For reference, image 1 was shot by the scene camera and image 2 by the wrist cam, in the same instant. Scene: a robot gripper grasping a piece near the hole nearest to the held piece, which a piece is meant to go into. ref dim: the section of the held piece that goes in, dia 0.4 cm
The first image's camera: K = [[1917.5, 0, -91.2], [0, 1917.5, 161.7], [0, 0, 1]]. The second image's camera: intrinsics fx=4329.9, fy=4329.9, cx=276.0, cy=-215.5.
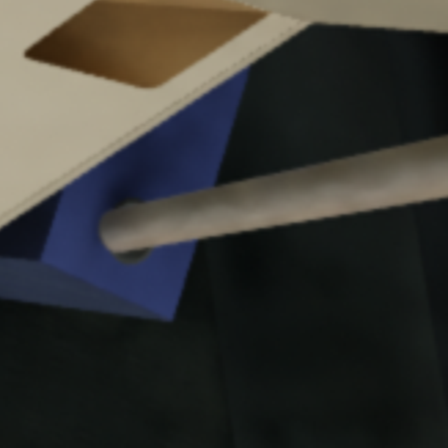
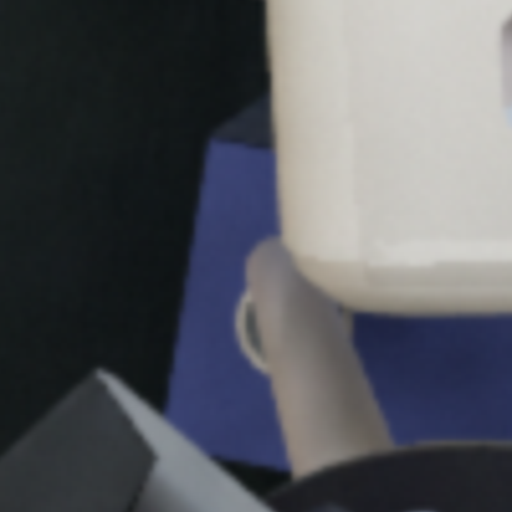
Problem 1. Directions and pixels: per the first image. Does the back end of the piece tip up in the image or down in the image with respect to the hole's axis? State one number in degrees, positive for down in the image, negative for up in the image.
-11

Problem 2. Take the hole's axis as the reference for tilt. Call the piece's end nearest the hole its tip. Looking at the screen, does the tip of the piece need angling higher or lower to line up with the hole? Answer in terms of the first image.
Higher

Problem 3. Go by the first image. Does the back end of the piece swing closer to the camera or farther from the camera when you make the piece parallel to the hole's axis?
closer

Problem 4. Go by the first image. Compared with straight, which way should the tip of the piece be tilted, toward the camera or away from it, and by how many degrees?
Away from the camera, 6°

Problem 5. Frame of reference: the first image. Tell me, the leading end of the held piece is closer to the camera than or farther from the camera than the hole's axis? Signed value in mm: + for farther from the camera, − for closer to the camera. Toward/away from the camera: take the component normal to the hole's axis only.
-2.9

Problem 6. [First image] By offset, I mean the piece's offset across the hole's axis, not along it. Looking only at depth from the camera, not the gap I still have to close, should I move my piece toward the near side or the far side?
Toward the far side.
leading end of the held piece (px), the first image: (108,232)
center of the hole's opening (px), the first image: (131,231)
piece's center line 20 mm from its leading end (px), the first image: (293,196)
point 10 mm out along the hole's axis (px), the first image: (210,237)
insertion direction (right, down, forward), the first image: [-0.54, -0.02, 0.84]
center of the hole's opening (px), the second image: (294,323)
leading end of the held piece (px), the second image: (280,267)
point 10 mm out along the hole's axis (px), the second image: (265,356)
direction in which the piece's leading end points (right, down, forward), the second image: [-0.07, -0.11, 0.99]
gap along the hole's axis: 0.4 mm
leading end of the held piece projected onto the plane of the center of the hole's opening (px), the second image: (281,266)
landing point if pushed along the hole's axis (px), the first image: (105,232)

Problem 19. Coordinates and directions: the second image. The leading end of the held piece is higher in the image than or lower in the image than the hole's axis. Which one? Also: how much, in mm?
2.8 mm higher

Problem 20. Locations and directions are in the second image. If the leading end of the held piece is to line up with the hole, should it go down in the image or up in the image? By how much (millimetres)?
2.8 mm down
